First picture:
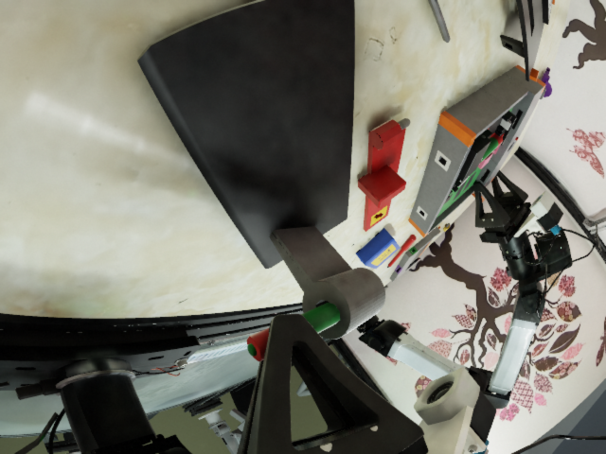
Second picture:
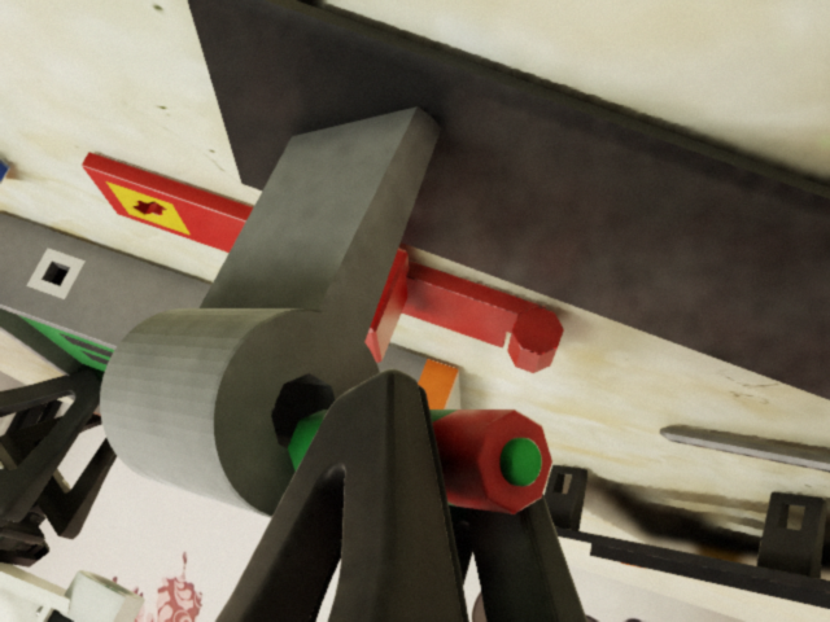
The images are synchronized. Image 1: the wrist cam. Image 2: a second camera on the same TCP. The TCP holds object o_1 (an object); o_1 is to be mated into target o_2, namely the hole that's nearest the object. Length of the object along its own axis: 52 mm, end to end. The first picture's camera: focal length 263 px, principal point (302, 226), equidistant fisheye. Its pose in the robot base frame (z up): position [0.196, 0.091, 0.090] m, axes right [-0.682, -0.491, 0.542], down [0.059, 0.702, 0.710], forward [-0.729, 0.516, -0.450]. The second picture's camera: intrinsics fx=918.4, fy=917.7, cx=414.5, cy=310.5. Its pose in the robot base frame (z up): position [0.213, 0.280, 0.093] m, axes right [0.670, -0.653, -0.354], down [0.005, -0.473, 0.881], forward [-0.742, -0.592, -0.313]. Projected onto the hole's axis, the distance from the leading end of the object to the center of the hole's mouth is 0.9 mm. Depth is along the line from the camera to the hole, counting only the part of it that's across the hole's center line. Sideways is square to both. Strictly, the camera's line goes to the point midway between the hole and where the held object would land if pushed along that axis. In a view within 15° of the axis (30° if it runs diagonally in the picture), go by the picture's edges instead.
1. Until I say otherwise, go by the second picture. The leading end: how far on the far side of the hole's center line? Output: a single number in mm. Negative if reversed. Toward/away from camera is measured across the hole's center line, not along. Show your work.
The second picture: leading end at (320, 448), hole at (305, 414)
The first picture: leading end at (332, 312), hole at (324, 311)
Let g be the gap along the axis, d the offset away from the second picture's camera, and s the offset downward in the second picture
s ≈ 5.1 mm
In the second picture it looks 3.4 mm out along the axis: 0.59 g + 0.81 d - 0.02 s = 3.4
In the first picture it looks -3.5 mm out along the axis: 0.69 g - 0.64 d - 0.35 s = -3.5
Solving: g = 0.9 mm, d = 3.7 mm
Answer: +3.7

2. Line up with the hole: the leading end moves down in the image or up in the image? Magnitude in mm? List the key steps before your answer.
Leading end at (320, 448), hole at (305, 414)
Gap along the axis ≈ 0.9 mm
Pushed straight in, it lands at (317, 447)
Its miss has a component of 30.3 px down in the image
Scale that way ≈ 5.98 px/mm
Offset = 30.3 / 5.98 = 5.1 mm
Answer: Up, 5.1 mm

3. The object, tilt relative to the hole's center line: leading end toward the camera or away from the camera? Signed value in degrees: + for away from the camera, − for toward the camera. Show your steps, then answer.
Leading end at (320, 448)
50 mm back along its center line: (516, 461)
If it were straight, that would be at (550, 493)
The difference has a component of 34.9 px toward the camera
At about 5.09 px/mm, that's 34.9 / 5.09 = 6.9 mm
Its tail end leans asin(6.9 / 50) = 8° that way, so its leading end points away from the camera
Answer: +8
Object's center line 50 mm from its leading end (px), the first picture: (253, 349)
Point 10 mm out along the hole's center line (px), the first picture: (313, 316)
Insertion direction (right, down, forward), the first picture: [0.68, -0.06, 0.73]
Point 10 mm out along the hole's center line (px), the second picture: (342, 420)
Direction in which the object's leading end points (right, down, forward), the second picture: [-0.57, 0.09, 0.81]
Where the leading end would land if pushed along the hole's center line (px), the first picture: (333, 312)
